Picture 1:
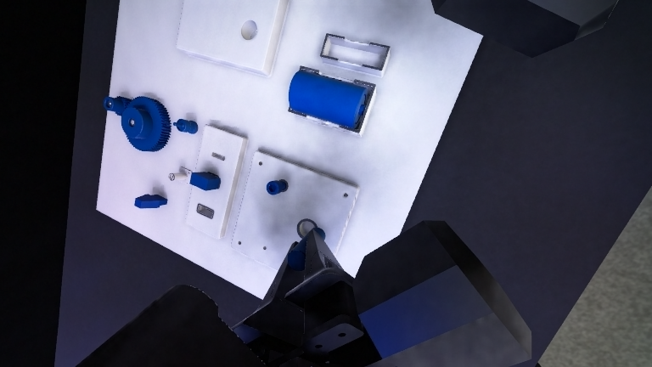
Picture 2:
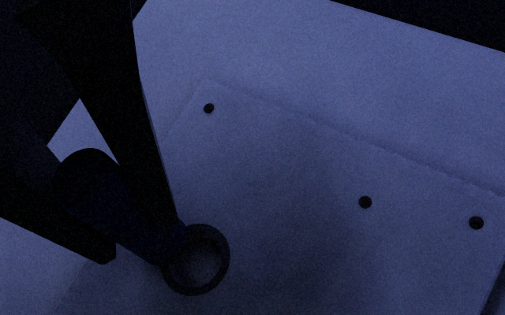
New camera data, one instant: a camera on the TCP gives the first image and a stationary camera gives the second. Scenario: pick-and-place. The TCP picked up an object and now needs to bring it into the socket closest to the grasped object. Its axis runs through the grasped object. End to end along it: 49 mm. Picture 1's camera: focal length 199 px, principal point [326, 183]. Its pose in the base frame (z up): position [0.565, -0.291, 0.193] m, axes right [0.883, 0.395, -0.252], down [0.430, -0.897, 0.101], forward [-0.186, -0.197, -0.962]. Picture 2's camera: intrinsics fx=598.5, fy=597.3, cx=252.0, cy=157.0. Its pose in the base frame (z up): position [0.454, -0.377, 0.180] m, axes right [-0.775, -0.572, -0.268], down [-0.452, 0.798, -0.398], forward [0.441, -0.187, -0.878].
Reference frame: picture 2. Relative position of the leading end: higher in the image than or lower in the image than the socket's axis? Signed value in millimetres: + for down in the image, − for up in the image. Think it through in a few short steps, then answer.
Leading end at [163, 240], socket at [194, 258]
Gap along the axis ≈ 1.6 mm
Pushed straight in, it lands at [165, 241]
Its miss has a component of 19.5 px up in the image
Scale that way ≈ 3.22 px/mm
Offset = 19.5 / 3.22 = 6.1 mm
=> -6.1
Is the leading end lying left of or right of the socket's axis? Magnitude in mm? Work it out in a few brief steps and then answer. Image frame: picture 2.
Leading end at [163, 240], socket at [194, 258]
Gap along the axis ≈ 1.6 mm
Pushed straight in, it lands at [165, 241]
Its miss has a component of 30.1 px left
Scale that way ≈ 3.09 px/mm
Offset = 30.1 / 3.09 = 9.7 mm
=> left, 9.7 mm
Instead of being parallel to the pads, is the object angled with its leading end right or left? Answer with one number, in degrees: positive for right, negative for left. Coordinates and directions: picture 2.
0
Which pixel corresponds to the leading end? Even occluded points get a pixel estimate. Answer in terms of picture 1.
[317, 235]
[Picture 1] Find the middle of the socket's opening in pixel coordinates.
[307, 229]
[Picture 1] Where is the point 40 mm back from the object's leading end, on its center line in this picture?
[302, 254]
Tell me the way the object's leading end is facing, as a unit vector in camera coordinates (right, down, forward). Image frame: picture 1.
[0.25, -0.12, 0.96]
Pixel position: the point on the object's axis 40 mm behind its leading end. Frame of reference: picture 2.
[100, 192]
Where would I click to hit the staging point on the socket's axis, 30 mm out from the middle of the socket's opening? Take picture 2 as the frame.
[153, 229]
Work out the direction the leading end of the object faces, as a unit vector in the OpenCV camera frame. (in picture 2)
[0.26, 0.42, 0.87]
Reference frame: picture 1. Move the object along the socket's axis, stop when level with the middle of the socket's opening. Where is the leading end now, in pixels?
[318, 234]
